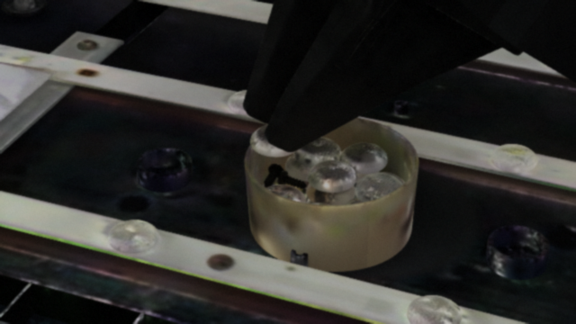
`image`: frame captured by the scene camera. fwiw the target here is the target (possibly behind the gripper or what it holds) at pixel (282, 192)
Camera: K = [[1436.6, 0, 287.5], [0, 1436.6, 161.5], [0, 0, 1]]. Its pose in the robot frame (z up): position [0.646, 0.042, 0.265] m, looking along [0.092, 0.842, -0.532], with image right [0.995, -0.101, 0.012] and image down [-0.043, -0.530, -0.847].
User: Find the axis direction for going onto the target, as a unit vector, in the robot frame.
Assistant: [0.00, 0.00, -1.00]
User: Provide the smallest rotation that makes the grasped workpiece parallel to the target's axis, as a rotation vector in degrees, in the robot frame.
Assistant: [-1, 0, 0]
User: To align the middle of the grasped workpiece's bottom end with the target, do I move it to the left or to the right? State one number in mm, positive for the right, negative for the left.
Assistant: 2.1
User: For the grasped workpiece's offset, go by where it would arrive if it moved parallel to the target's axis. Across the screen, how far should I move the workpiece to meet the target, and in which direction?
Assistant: 2.1 mm to the right
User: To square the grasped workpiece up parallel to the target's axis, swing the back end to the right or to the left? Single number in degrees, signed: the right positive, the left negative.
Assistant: 0.4
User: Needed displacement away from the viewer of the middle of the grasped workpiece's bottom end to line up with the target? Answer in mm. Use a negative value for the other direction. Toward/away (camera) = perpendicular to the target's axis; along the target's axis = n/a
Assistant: -0.2
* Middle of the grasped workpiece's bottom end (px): (275, 143)
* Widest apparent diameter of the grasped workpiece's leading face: 51 px
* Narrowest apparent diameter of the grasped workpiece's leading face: 27 px
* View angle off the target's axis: 56.7°
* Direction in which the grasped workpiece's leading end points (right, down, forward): [0.00, 0.84, 0.54]
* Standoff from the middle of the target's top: 17.9 mm
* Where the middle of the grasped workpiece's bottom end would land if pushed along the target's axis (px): (275, 192)
